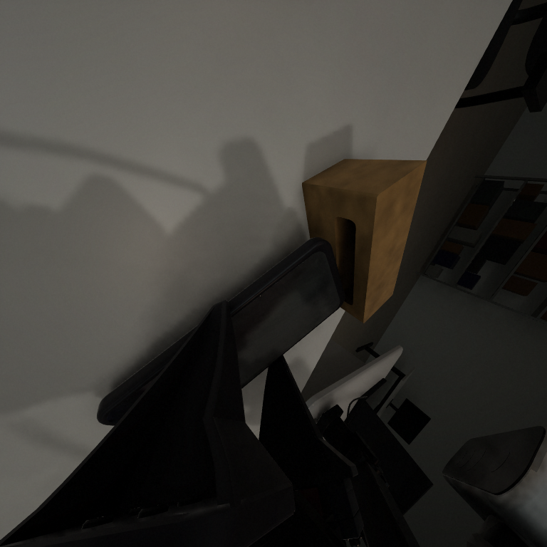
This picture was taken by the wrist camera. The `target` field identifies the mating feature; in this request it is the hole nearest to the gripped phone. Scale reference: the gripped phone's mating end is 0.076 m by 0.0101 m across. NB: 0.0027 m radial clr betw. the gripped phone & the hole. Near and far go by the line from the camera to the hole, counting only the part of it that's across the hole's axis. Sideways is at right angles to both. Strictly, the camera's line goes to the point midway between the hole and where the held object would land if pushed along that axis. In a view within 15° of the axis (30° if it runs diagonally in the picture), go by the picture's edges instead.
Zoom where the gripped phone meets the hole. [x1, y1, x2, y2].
[170, 140, 440, 410]
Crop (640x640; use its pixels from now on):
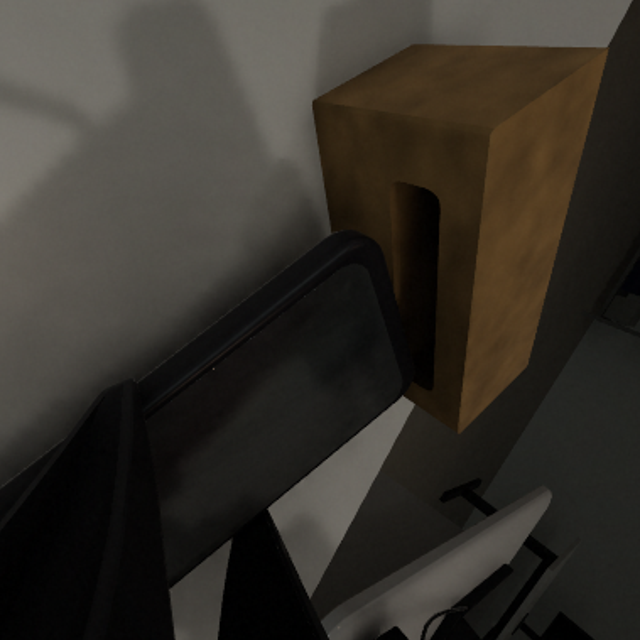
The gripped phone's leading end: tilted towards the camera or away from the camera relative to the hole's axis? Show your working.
If it were straight, the gripped phone would be seen about 58° from end-on
It's seen about 70° from end-on
Its back end leans 70 - 58 = 12° away from the camera, so its leading end points towards the camera
Answer: Towards
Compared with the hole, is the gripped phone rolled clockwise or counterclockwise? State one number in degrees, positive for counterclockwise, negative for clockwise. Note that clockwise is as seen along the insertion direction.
1
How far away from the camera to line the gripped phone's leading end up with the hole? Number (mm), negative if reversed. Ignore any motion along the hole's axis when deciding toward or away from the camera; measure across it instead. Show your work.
Leading end at (393, 310), hole at (414, 303)
Gap along the axis ≈ 6.9 mm
Pushed straight in, it lands at (408, 298)
Its miss has a component of 1.0 px away from the camera
Scale that way ≈ 1.9 px/mm
Offset = 1.0 / 1.9 = 0.5 mm
Answer: -0.5
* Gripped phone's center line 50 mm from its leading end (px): (266, 413)
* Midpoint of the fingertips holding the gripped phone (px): (194, 464)
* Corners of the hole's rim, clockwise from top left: (389, 178), (440, 192), (433, 394), (397, 372)
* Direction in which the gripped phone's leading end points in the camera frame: [0.79, -0.61, 0.09]
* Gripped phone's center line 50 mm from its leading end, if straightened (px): (270, 411)
